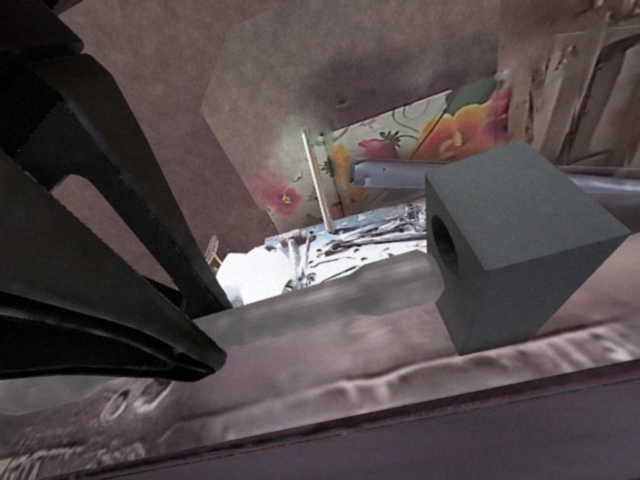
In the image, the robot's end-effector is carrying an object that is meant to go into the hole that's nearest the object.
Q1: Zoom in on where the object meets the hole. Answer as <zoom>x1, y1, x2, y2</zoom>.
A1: <zoom>180, 110, 510, 440</zoom>
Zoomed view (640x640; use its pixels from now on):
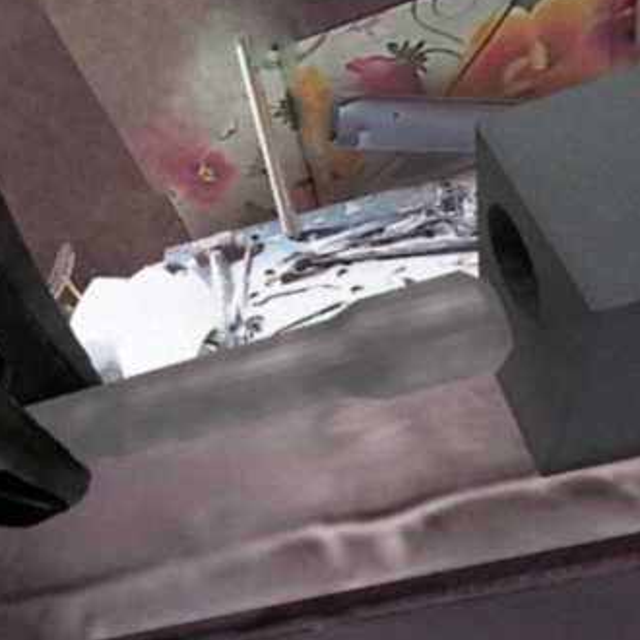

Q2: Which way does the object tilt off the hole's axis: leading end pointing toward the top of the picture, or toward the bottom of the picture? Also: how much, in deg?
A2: 0 deg

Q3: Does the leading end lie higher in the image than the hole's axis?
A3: No

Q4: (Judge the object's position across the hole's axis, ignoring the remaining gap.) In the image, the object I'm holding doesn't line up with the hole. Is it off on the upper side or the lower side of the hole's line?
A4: lower
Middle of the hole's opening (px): (511, 261)
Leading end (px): (497, 314)
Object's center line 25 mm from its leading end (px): (327, 361)

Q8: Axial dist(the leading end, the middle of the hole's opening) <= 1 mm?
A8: No
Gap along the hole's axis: 4.4 mm
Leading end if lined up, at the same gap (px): (480, 270)
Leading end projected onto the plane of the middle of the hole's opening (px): (529, 305)
